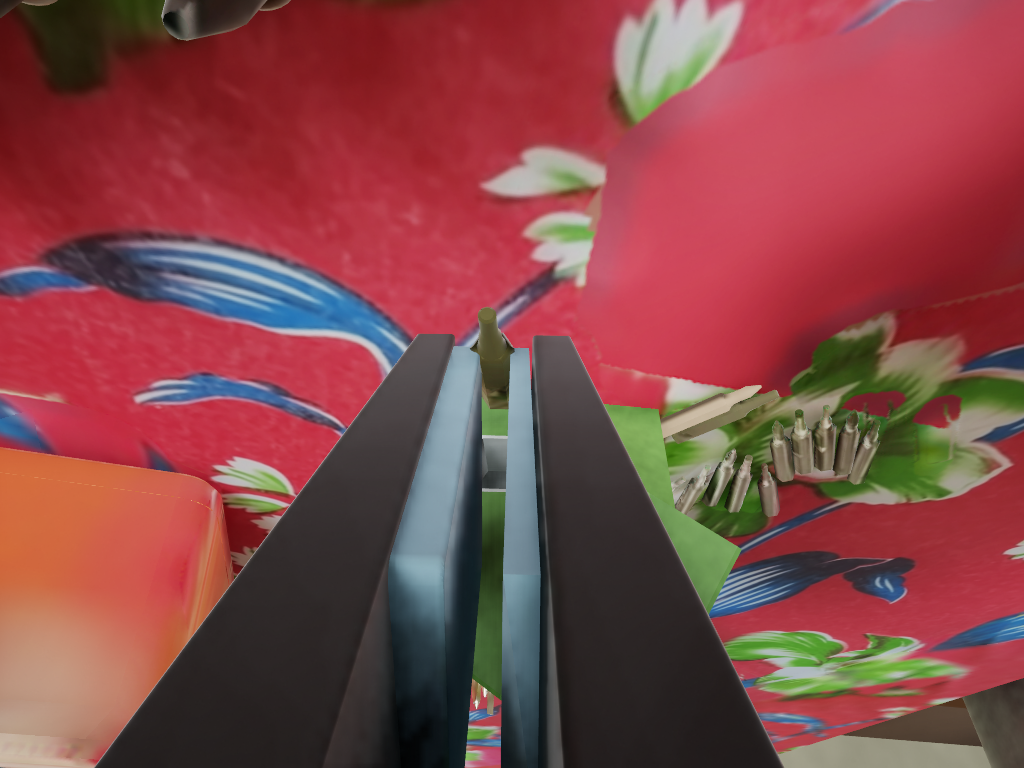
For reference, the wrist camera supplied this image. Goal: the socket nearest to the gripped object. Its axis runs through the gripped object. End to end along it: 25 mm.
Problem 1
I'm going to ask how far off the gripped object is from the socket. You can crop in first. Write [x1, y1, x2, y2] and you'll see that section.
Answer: [210, 220, 610, 620]
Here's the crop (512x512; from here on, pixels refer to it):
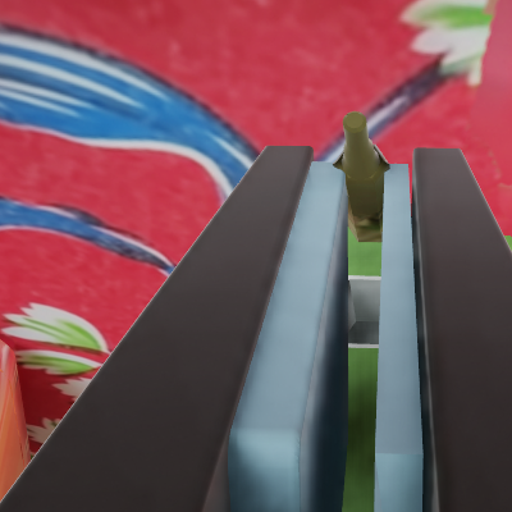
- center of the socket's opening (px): [371, 311]
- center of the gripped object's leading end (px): [370, 226]
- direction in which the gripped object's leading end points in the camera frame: [0.03, 0.33, 0.94]
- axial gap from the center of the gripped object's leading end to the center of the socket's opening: 14.9 mm
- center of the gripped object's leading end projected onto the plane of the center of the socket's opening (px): [375, 281]
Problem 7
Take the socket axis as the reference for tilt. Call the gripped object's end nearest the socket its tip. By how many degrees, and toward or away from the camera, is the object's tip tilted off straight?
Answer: 8 degrees, away from the camera.
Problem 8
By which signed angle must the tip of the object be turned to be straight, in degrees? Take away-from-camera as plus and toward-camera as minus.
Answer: -8°
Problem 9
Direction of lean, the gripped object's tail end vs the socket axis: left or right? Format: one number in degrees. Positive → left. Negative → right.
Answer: +1
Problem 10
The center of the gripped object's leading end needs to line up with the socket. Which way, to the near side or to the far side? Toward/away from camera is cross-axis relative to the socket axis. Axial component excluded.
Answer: near side
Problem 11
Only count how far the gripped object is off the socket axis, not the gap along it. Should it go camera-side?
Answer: Yes.
